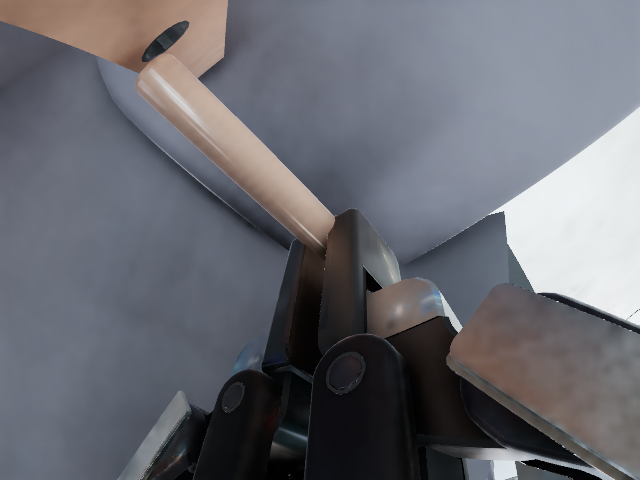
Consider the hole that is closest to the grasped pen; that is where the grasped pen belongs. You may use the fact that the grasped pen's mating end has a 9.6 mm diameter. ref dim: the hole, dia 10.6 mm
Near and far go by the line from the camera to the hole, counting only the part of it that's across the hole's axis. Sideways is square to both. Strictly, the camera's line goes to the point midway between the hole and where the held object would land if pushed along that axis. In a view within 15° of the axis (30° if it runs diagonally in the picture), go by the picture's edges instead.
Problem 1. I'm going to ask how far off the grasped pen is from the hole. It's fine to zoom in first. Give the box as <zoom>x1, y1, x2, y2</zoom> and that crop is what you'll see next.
<zoom>30, 0, 290, 260</zoom>
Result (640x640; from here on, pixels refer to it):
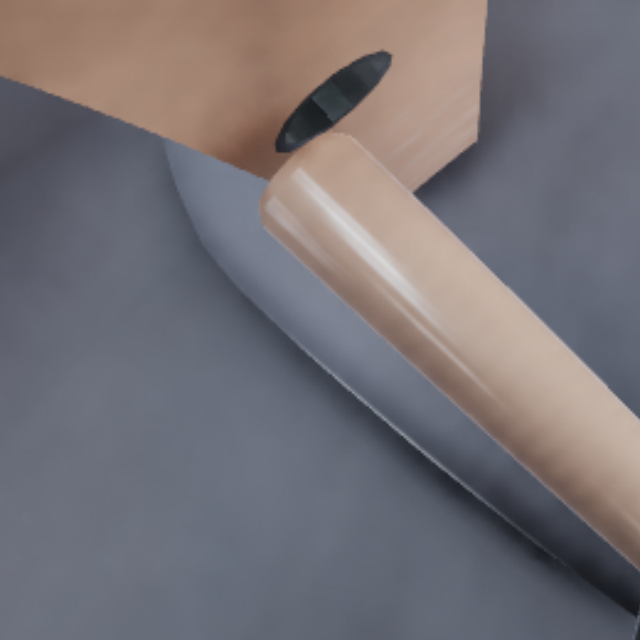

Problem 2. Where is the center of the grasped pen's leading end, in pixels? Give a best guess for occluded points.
(295, 170)

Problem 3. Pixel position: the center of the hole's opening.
(333, 102)

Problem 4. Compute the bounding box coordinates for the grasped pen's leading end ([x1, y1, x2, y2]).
[250, 124, 339, 217]

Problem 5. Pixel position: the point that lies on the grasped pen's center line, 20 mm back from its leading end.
(470, 336)

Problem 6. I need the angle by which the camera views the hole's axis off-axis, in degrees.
72

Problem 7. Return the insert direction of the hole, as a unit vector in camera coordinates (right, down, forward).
[-0.56, -0.65, -0.51]

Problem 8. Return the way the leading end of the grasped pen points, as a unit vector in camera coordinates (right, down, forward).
[-0.62, -0.58, -0.53]

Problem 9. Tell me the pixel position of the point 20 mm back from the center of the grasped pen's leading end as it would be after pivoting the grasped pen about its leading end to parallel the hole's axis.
(455, 352)

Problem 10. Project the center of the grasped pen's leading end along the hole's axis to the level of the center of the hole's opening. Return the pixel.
(259, 129)

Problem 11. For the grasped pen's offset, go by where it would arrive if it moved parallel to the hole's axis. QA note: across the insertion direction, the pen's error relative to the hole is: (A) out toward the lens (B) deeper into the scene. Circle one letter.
A

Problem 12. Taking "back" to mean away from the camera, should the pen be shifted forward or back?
back

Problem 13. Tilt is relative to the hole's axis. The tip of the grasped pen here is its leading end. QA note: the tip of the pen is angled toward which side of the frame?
Left

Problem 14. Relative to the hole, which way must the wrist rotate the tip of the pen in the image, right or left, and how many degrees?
Right, 5 degrees

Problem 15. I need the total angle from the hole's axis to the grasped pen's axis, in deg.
5

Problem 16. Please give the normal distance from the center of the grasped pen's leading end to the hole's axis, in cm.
1.0
